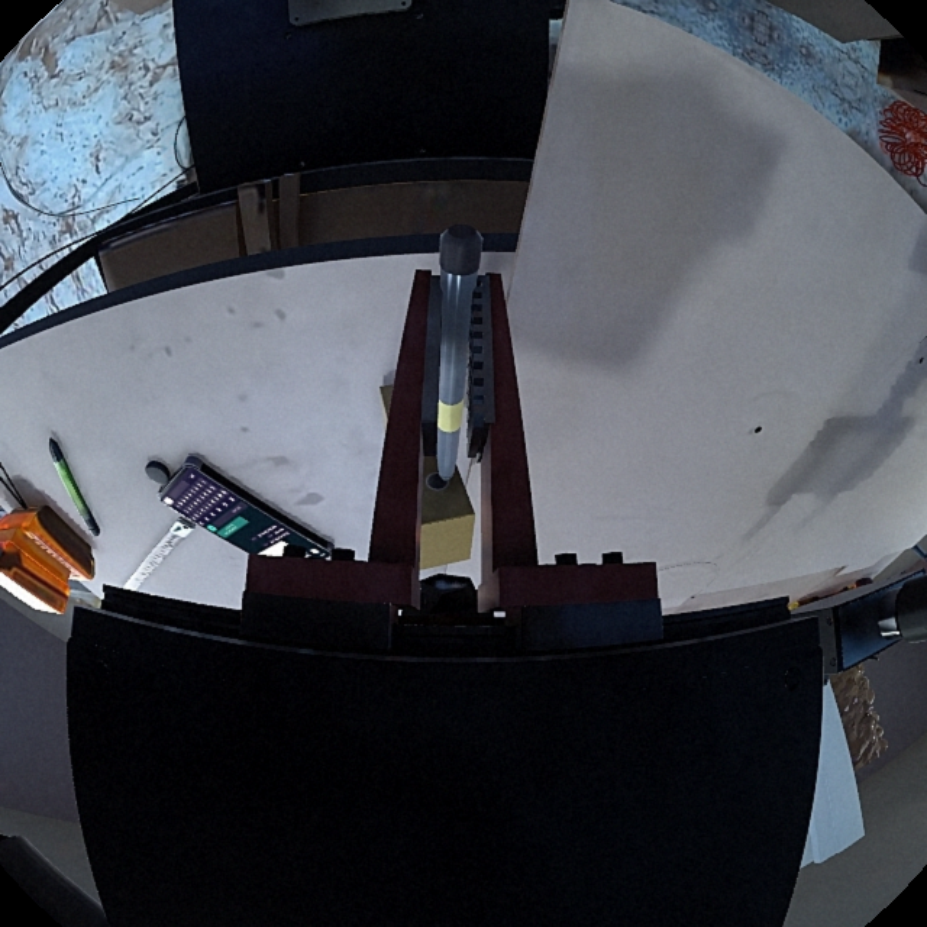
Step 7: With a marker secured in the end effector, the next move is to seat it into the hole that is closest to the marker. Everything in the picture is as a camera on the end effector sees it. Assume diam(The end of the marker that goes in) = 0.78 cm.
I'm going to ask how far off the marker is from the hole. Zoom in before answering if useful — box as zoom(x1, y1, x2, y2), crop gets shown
zoom(390, 380, 540, 530)
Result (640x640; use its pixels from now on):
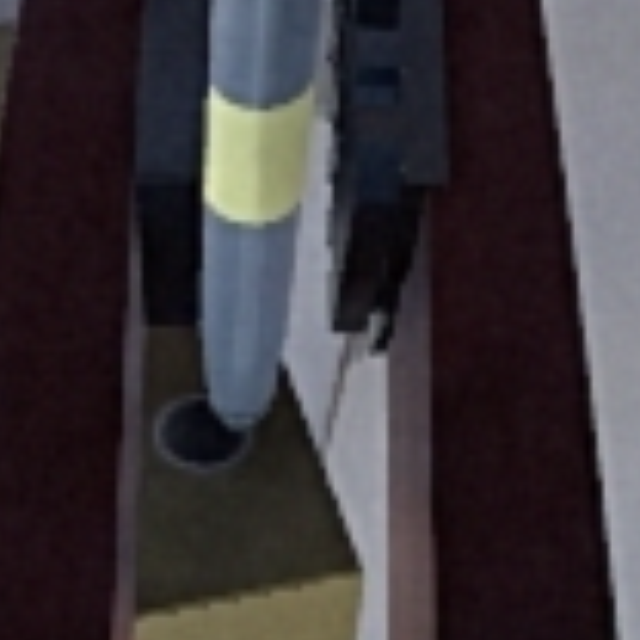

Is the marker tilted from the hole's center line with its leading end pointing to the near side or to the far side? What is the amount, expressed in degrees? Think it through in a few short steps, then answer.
If it were straight, the marker would be seen about 41° from end-on
It's seen about 24° from end-on
Its rear end leans 41 - 24 = 17° to the near side, so its leading end points to the far side
So: far side, 17 degrees
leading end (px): (238,424)
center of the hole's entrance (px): (203,432)
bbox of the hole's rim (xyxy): [160, 399, 246, 465]
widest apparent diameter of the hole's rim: 86 px
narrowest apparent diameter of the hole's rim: 65 px
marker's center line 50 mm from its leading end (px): (252,187)
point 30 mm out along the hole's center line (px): (204,232)
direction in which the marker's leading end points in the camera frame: [-0.06, 0.43, 0.90]
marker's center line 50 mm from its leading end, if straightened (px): (249,60)
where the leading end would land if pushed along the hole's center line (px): (238,432)
